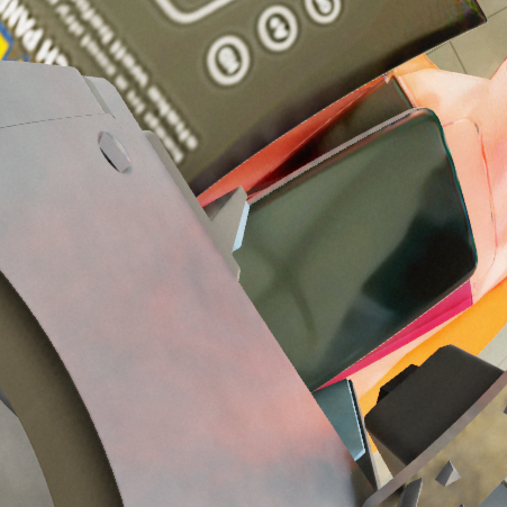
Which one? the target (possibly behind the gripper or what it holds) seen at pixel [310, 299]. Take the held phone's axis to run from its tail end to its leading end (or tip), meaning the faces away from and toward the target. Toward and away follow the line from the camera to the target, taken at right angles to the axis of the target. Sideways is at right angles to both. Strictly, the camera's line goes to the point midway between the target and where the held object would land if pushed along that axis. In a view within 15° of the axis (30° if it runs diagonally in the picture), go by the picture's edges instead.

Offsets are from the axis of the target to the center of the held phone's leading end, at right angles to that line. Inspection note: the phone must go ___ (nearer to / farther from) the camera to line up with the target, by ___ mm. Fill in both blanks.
Farther from, 7 mm
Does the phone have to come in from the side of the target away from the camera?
No
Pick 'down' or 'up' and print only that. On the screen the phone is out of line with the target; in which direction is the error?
up
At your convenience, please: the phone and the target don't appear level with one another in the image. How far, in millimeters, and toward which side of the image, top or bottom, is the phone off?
Toward the top, 5 mm
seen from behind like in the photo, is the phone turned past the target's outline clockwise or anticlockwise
anticlockwise
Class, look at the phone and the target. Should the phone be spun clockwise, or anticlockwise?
clockwise
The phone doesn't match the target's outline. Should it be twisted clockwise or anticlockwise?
clockwise
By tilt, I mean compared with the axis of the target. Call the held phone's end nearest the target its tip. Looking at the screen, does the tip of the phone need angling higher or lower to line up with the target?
Higher
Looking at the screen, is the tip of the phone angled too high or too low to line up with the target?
Too low
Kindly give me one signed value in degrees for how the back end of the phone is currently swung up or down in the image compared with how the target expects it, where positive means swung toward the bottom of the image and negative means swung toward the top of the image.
-3.3°
